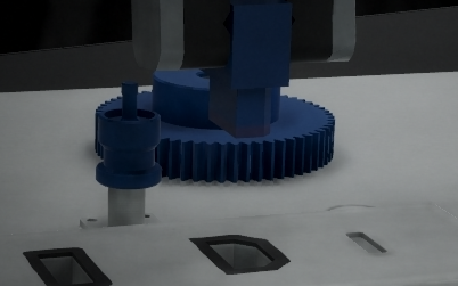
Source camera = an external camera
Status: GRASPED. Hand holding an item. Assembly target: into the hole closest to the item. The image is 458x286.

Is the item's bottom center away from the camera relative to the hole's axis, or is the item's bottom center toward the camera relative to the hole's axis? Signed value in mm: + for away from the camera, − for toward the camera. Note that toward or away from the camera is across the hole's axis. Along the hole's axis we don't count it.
3.3
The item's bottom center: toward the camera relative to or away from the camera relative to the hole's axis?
Away
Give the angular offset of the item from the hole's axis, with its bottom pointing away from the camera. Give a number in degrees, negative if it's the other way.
-0.6
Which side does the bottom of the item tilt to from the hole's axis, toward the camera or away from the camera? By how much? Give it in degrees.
0.6° toward
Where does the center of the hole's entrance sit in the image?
[242, 253]
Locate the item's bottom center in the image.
[240, 127]
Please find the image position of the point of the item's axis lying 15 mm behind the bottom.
[242, 54]
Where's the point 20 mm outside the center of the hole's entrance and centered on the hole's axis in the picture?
[245, 158]
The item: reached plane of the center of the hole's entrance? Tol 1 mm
No
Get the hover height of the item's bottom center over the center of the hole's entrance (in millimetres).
25.4
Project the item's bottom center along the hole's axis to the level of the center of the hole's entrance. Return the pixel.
[237, 247]
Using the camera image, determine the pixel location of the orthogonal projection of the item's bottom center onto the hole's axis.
[246, 131]
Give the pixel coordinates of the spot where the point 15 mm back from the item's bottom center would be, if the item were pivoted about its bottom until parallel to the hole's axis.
[242, 54]
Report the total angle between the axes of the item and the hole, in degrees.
0.6
